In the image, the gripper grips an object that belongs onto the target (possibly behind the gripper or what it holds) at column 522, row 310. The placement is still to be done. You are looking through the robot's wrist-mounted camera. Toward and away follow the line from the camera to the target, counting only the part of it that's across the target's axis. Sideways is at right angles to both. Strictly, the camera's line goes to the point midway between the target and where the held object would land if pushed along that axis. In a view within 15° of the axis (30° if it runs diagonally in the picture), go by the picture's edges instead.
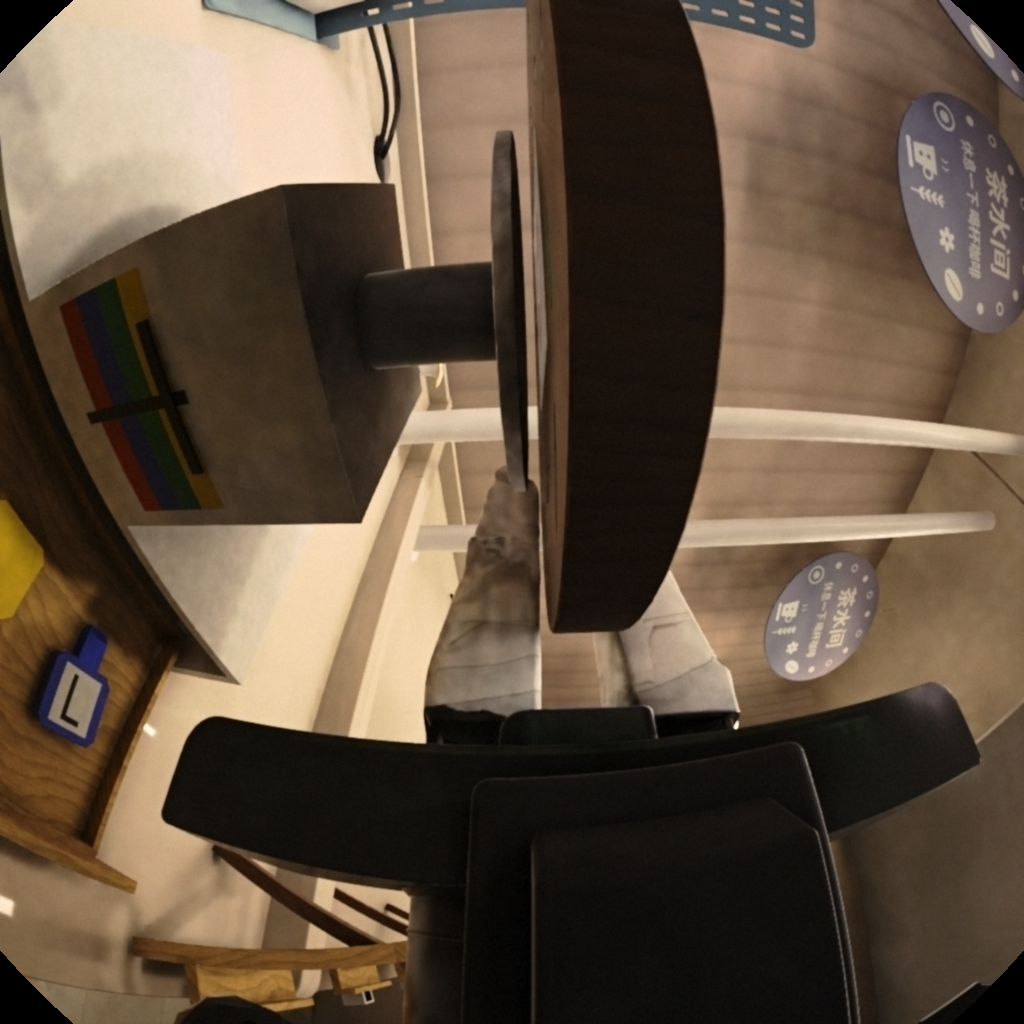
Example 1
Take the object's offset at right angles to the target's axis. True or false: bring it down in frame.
True
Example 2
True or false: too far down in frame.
False
